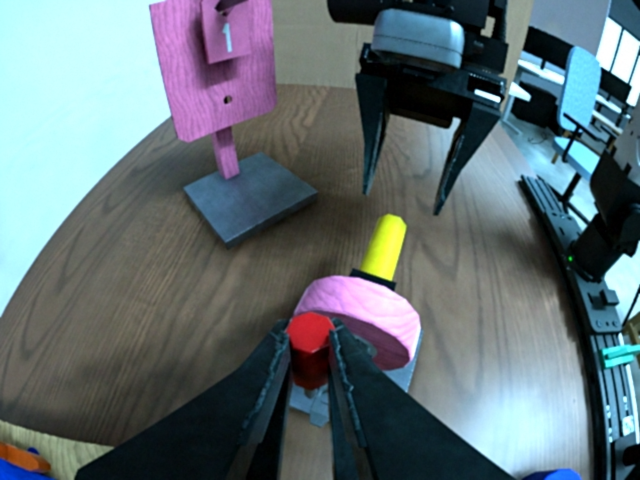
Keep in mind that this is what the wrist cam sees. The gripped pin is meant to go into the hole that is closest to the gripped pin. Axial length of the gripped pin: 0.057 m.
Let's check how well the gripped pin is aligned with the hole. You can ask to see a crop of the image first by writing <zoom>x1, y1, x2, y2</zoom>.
<zoom>260, 360, 360, 460</zoom>
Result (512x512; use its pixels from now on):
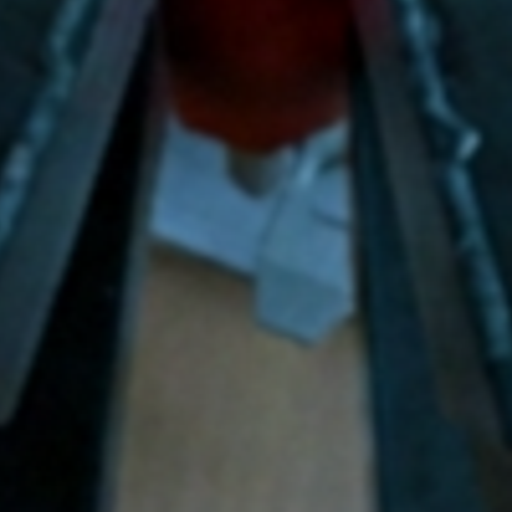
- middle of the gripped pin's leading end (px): (256, 188)
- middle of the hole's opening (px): (348, 184)
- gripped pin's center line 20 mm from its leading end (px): (257, 102)
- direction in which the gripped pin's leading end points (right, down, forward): [-0.03, 0.79, 0.61]
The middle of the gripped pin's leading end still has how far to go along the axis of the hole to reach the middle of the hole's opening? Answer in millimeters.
Hard to tell when looking along the axis: probably 0 to 13 mm. A look from the side would settle it.
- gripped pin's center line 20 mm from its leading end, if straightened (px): (254, 146)
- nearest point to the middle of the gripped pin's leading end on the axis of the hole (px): (352, 170)
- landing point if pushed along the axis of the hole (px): (257, 202)
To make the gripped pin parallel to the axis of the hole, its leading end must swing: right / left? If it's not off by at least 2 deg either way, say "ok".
ok
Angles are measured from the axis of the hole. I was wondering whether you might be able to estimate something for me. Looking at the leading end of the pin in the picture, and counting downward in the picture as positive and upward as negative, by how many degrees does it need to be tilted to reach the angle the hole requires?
-11°
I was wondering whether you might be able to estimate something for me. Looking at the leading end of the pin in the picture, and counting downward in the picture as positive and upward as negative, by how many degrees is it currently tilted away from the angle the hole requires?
+11°
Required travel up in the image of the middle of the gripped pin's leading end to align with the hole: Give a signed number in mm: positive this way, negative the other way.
1.9
